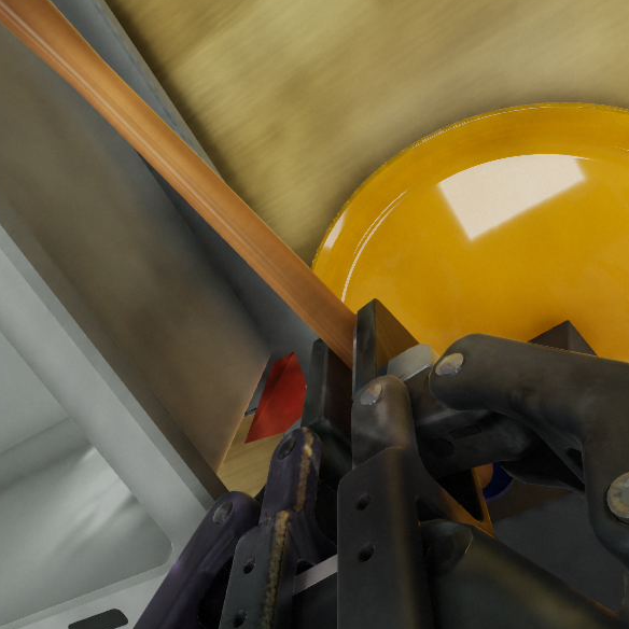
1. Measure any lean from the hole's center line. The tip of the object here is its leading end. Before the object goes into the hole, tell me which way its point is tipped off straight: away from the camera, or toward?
Away

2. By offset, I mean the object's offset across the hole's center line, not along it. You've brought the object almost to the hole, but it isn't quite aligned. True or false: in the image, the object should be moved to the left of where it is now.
False

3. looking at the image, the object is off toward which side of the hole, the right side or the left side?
the left side

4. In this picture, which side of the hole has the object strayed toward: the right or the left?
It has strayed toward the left.

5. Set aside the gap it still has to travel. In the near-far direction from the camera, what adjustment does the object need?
Move it farther from the camera.

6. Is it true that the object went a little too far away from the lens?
No
